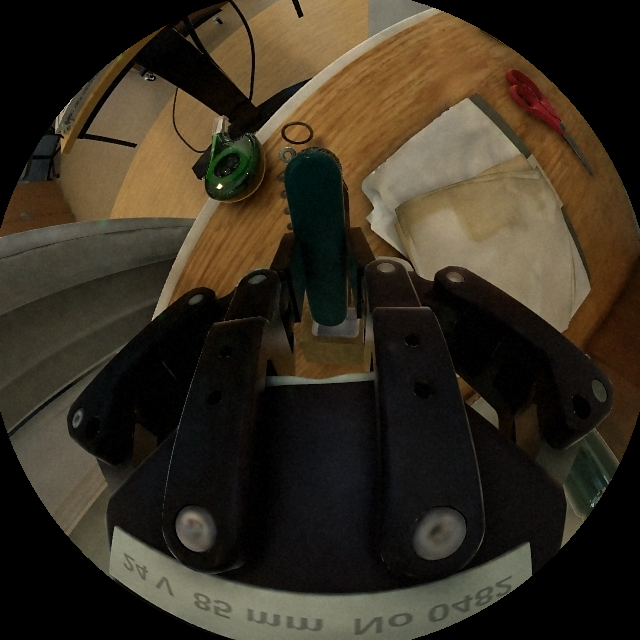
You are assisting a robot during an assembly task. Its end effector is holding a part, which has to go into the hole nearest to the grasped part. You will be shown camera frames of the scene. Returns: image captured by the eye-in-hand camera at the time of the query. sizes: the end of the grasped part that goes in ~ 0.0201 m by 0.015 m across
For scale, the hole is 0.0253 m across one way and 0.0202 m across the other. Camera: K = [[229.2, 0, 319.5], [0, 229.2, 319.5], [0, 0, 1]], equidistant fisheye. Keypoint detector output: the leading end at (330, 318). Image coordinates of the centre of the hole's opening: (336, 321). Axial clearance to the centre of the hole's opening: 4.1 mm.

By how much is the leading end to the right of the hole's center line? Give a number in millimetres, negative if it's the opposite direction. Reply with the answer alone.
-3.0

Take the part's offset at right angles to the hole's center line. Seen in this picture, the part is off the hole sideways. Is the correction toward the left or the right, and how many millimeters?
Toward the right, 3.0 mm

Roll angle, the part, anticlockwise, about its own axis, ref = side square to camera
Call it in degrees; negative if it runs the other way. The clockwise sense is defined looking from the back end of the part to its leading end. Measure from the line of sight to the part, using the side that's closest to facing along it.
-9

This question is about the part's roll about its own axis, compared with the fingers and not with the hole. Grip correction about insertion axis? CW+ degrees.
-6°

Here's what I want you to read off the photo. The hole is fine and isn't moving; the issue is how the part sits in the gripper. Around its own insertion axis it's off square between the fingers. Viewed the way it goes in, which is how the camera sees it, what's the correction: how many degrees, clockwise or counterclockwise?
6 degrees counterclockwise

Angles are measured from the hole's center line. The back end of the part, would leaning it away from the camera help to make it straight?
No

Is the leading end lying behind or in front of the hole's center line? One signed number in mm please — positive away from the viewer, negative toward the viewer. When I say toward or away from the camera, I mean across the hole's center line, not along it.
-0.4
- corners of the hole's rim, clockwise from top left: (317, 307), (357, 308), (356, 336), (312, 334)
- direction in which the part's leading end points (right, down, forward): [0.11, 0.62, 0.77]
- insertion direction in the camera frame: [0.10, 0.59, 0.80]
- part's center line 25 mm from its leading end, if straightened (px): (327, 287)
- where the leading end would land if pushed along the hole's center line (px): (331, 322)
